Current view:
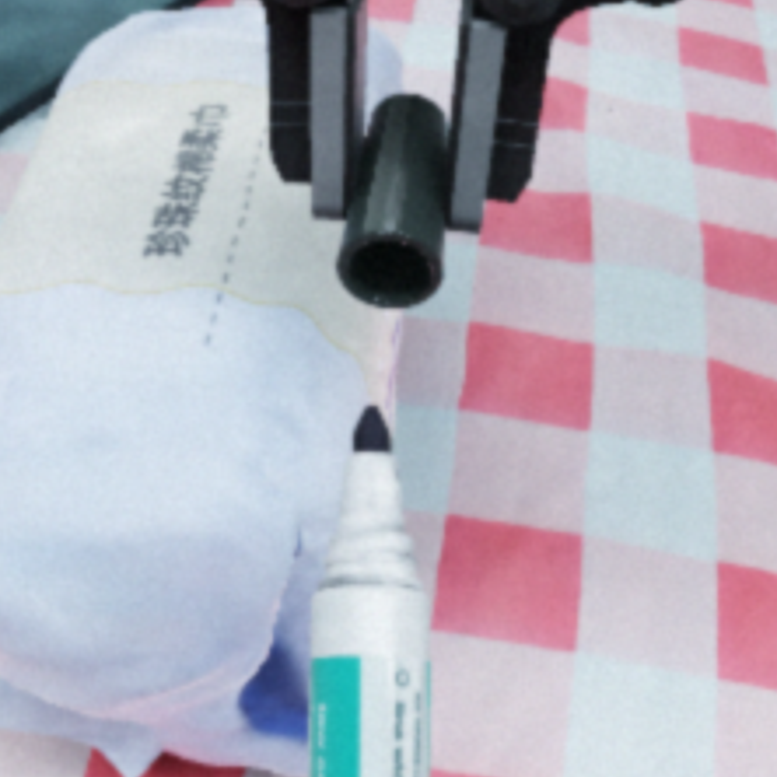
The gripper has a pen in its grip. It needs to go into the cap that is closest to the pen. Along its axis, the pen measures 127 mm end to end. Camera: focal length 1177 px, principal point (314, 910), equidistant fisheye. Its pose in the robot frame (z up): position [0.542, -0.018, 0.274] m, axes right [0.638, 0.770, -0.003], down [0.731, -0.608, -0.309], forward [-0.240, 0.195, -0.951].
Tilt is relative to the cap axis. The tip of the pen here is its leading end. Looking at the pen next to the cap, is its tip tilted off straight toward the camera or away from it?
Its tip is tilted off toward the camera.

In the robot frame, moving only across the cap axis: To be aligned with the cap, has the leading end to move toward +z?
no

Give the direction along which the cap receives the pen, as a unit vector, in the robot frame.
[-0.69, 0.72, 0.00]

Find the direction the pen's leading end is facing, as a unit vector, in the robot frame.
[-0.70, 0.59, 0.41]

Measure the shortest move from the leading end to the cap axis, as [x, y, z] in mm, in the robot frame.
[0.0, 0.1, -1.8]

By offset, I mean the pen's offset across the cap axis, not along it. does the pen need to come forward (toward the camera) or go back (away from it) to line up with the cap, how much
back, 1.8 mm

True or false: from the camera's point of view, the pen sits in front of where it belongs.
True

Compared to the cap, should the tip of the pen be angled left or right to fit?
Right.
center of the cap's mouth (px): (389, 272)
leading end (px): (371, 406)
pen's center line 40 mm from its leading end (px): (370, 695)
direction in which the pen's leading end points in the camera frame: [0.01, -0.99, -0.10]
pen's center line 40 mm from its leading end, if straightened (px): (341, 654)
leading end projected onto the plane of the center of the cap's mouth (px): (389, 263)
